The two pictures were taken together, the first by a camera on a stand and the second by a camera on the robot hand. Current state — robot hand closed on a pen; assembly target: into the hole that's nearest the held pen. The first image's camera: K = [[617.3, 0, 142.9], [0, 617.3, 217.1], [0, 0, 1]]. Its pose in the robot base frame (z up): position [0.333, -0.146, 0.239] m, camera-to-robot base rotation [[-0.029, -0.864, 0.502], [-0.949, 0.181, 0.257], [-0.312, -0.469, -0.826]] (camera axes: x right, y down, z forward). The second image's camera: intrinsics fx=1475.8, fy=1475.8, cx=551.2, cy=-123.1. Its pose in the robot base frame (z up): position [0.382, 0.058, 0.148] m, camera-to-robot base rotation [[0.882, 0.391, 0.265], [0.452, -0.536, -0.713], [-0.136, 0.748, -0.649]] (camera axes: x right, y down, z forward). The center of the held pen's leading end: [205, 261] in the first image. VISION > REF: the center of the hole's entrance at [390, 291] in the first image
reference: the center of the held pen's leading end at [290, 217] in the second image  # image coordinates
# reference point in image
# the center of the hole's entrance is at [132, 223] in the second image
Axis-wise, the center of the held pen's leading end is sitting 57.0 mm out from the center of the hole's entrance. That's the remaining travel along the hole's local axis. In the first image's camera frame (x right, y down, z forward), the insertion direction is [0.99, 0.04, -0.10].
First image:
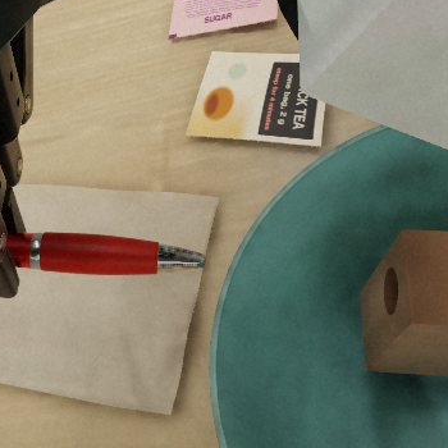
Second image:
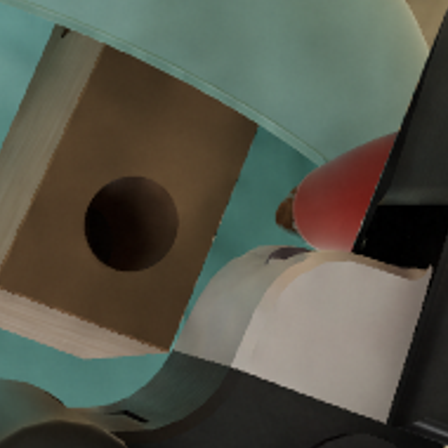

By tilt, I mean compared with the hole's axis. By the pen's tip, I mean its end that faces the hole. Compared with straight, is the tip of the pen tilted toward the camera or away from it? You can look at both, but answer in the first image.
The tip is tilted 2° away from the camera.
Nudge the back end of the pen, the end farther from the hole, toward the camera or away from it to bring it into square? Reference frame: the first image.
Away from it
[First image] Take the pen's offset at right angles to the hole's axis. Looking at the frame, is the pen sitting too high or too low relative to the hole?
Too high
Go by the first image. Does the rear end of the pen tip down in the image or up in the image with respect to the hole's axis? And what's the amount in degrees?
0°
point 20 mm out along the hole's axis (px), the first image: [324, 287]
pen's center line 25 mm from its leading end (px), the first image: [127, 256]
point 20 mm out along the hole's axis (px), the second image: [169, 210]
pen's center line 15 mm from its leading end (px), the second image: [334, 208]
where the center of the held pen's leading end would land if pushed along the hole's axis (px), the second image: [159, 252]
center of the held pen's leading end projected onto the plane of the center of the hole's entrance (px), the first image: [391, 270]
